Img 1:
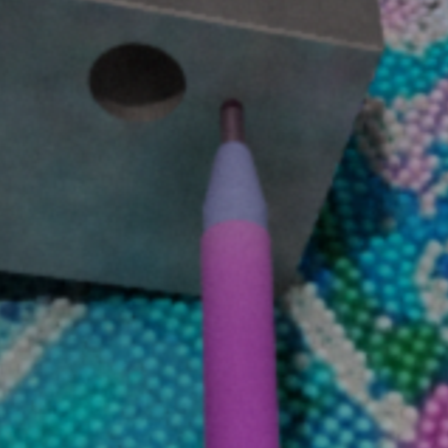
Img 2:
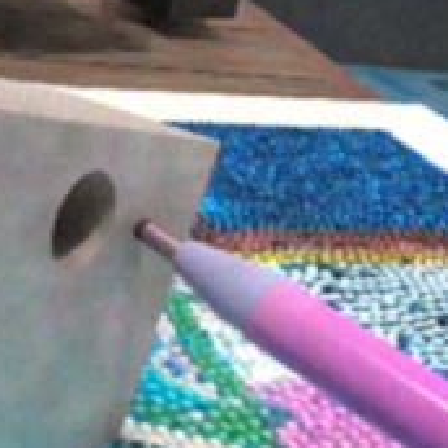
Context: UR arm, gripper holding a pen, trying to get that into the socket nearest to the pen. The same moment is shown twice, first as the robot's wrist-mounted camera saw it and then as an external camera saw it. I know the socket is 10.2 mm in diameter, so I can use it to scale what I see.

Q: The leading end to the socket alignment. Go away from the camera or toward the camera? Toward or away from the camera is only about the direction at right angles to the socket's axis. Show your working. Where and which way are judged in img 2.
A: Img 2: leading end at (139, 226), socket at (84, 222)
Img 1: leading end at (231, 105), socket at (137, 84)
Let g be the gap along the axis, d the offset away from img 2's camera, and s the offset downward in img 2
s ≈ -1.7 mm
In img 2 it looks 5.7 mm out along the axis: 0.85 g + 0.53 d + 0.01 s = 5.7
In img 1 it looks 10.1 mm across the axis (right is positive): 0.95 d - 0.32 s = 10.1
Solving: g = 0.5 mm, d = 10.1 mm
Answer: toward
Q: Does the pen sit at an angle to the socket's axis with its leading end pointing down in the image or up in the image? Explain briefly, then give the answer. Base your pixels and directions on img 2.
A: Leading end at (139, 226)
30 mm back along its center line: (377, 383)
If it were straight, that would be at (406, 333)
The difference has a component of 57.4 px down in the image
At about 11.11 px/mm, that's 57.4 / 11.11 = 5.2 mm
Its back end leans asin(5.2 / 30) = 10° that way, so its leading end points up in the image
Answer: up
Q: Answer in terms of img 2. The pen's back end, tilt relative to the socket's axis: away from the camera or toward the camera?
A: away
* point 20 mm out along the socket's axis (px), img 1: (133, 226)
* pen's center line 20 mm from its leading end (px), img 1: (236, 269)
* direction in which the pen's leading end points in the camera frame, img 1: [-0.03, -0.95, 0.33]
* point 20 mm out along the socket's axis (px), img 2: (262, 297)
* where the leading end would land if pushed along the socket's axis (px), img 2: (135, 225)
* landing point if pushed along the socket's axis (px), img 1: (231, 102)
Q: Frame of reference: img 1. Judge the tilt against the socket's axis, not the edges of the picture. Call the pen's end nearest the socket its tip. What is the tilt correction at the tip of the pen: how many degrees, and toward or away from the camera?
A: 11° away from the camera
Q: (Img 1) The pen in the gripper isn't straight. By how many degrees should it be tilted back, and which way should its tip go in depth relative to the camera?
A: 11°, tip away from the camera
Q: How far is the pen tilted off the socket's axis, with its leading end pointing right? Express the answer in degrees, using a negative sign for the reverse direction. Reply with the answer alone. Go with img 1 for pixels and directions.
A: 0
